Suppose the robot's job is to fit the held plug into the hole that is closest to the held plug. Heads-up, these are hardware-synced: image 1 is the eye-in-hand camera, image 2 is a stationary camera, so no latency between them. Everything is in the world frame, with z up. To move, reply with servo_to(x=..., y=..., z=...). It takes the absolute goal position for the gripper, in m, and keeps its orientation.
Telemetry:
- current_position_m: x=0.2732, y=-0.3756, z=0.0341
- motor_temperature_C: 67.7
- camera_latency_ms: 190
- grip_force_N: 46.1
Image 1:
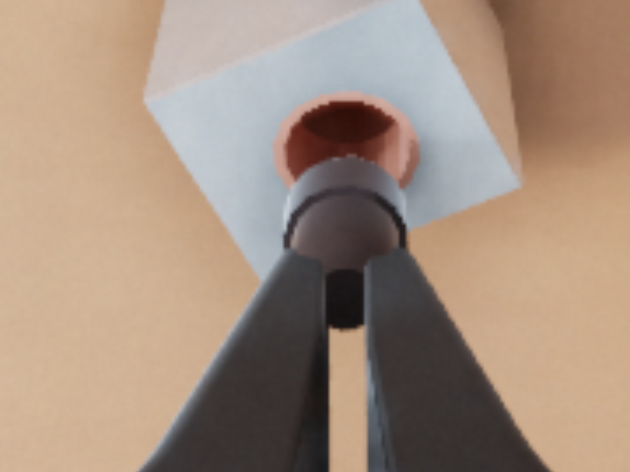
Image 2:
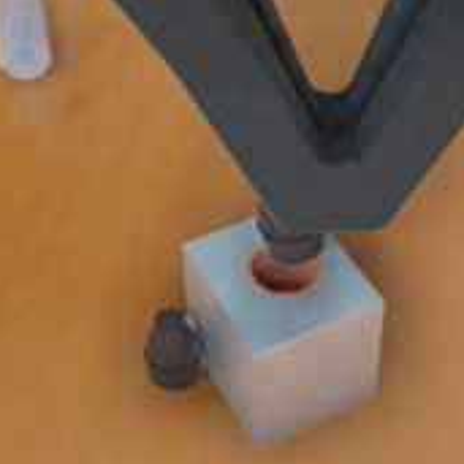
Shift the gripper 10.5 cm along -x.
servo_to(x=0.1682, y=-0.3756, z=0.0341)
